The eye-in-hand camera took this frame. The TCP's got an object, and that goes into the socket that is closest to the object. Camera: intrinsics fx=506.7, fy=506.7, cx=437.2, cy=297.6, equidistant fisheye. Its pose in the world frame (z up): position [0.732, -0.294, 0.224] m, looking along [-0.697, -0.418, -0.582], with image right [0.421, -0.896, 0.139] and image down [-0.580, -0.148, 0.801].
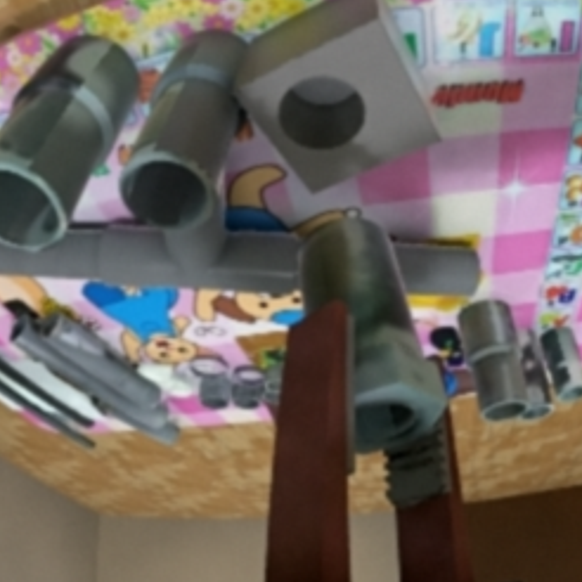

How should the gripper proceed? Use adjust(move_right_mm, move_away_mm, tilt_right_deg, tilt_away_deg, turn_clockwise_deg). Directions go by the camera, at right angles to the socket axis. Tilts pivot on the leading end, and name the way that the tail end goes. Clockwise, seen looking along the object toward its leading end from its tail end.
adjust(-9.1, -17.0, -6, 6, 0)
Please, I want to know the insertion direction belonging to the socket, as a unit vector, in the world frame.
[0.00, 0.00, -1.00]
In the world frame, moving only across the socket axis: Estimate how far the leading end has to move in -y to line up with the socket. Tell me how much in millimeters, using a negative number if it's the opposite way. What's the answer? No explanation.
-14
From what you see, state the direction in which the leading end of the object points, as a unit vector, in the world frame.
[-0.13, 0.07, -0.99]
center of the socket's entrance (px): [321, 114]
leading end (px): [345, 254]
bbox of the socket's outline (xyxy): [278, 76, 365, 149]
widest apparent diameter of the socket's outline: 87 px
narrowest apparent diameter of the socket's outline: 72 px
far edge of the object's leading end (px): [345, 287]
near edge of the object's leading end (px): [345, 217]
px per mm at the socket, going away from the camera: 2.1
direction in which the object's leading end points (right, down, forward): [-0.25, -0.73, 0.64]
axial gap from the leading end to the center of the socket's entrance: 59 mm
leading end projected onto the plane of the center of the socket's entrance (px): [343, 148]
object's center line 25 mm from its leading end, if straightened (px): [347, 316]
